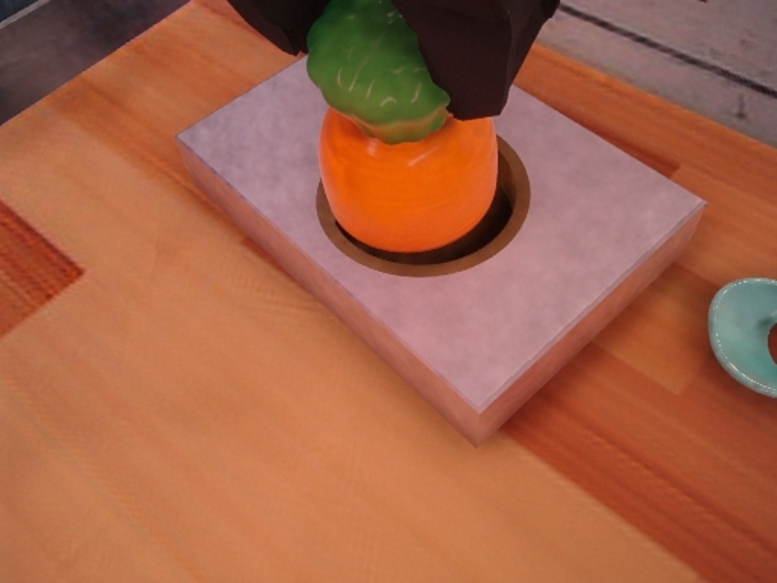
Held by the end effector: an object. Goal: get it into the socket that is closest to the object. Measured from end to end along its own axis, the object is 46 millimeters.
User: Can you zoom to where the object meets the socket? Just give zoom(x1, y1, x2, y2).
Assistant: zoom(270, 0, 670, 400)
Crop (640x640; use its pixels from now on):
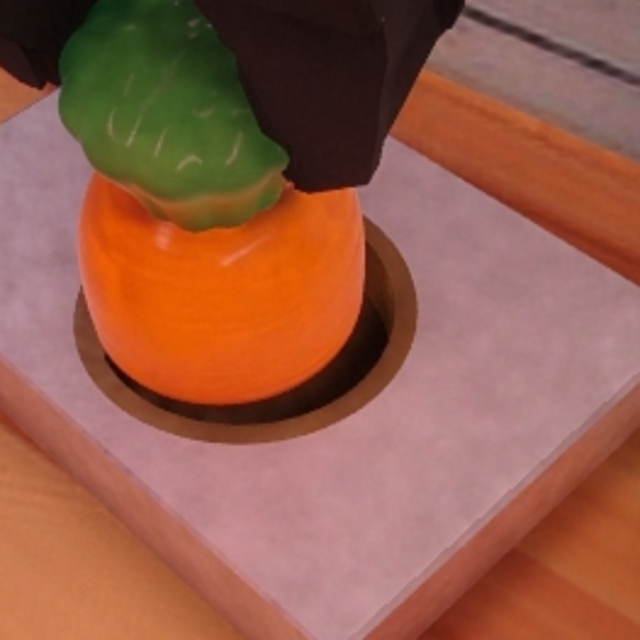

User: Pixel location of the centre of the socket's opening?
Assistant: (243, 302)

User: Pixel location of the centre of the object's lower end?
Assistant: (226, 290)

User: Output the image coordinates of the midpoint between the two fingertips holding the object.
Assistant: (218, 65)

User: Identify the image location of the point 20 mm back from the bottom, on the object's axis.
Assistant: (212, 191)

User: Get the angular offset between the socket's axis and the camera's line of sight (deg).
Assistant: 42

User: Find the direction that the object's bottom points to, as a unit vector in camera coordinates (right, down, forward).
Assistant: [0.11, 0.47, 0.88]

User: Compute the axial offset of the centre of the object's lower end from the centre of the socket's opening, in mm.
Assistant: 3.3

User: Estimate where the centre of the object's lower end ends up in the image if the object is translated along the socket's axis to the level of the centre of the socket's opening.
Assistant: (227, 306)

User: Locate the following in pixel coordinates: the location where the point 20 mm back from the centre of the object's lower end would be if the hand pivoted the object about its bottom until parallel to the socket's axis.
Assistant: (219, 178)

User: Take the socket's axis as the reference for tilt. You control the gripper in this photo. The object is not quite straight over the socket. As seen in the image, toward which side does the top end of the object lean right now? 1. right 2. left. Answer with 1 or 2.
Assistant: 2

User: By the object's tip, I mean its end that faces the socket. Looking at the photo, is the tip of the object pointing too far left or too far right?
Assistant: It's pointing too far right.

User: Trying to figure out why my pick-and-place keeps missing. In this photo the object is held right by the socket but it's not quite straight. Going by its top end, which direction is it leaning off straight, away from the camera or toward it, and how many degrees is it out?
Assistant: Toward the camera, 6°

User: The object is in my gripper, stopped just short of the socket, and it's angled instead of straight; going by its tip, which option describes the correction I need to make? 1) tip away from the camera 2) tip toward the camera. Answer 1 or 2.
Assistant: 2
